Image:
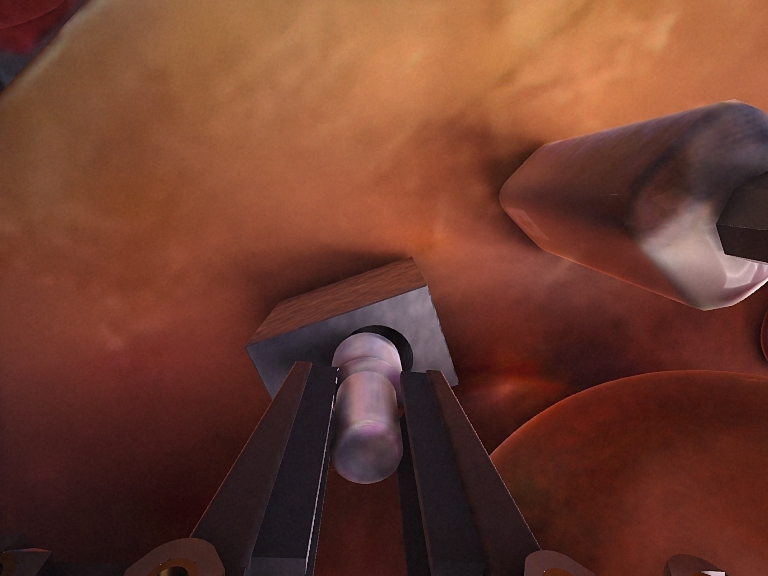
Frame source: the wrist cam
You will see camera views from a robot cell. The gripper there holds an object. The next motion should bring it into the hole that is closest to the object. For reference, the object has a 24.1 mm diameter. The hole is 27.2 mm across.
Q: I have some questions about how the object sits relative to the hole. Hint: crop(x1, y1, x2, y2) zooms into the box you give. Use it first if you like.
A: crop(260, 300, 460, 500)
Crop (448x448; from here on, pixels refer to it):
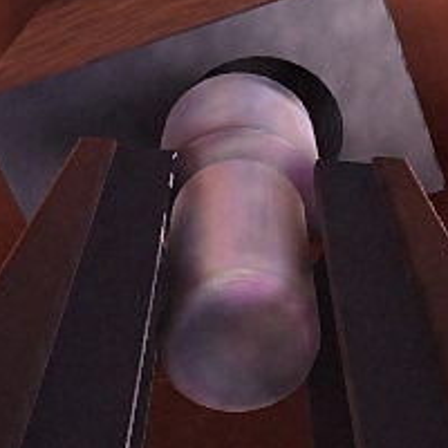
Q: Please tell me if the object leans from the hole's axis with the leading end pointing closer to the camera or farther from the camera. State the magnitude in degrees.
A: farther, 0.7°
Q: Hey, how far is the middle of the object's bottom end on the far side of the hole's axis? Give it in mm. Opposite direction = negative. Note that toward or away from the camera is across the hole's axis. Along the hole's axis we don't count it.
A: 1
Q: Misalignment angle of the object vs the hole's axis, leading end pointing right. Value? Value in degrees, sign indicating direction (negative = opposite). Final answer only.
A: -1.0
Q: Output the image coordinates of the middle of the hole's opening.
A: (259, 134)
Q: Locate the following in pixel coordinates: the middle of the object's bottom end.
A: (238, 139)
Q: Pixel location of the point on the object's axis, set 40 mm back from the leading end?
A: (238, 310)
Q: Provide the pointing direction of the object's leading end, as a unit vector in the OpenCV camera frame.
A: [-0.05, -0.27, 0.96]
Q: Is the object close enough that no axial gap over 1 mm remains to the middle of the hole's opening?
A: yes
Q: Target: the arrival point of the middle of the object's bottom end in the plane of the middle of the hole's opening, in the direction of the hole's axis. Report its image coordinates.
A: (238, 138)
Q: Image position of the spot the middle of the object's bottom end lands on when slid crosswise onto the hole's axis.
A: (259, 135)
